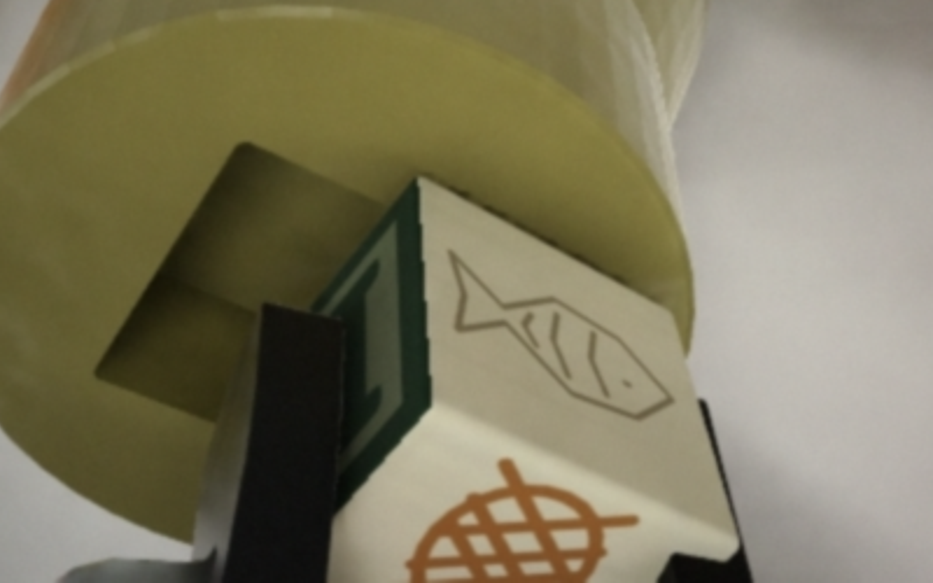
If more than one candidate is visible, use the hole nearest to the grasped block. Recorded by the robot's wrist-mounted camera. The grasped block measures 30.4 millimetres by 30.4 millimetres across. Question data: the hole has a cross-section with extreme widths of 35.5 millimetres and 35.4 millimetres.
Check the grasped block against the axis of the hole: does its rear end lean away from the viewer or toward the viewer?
Toward
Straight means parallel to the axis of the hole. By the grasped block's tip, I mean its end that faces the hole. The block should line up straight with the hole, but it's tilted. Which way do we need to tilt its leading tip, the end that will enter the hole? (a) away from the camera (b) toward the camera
b
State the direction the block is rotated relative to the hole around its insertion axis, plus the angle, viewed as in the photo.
clockwise, 5°
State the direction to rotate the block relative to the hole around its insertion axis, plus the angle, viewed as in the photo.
counterclockwise, 5°
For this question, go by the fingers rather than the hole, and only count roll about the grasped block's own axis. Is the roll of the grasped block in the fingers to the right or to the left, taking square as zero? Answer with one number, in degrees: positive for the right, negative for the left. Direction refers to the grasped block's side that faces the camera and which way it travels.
15
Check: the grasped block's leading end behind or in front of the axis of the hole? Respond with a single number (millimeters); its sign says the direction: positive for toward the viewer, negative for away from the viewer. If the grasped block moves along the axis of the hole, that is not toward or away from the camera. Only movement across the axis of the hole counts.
5.2
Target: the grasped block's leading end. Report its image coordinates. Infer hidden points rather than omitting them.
(458, 349)
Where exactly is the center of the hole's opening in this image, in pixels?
(323, 332)
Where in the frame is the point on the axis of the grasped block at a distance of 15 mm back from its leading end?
(467, 460)
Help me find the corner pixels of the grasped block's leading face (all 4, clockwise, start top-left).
(416, 168), (675, 310), (494, 502), (239, 389)
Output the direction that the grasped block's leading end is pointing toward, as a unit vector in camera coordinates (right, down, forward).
[-0.12, -0.51, 0.85]
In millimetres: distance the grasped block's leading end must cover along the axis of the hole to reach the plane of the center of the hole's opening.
6.5 mm
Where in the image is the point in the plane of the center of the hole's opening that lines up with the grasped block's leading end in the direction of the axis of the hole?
(460, 304)
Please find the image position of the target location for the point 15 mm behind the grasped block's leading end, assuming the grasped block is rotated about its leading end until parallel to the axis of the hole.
(454, 468)
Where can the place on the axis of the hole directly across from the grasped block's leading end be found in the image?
(316, 378)
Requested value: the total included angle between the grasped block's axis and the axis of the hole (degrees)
6
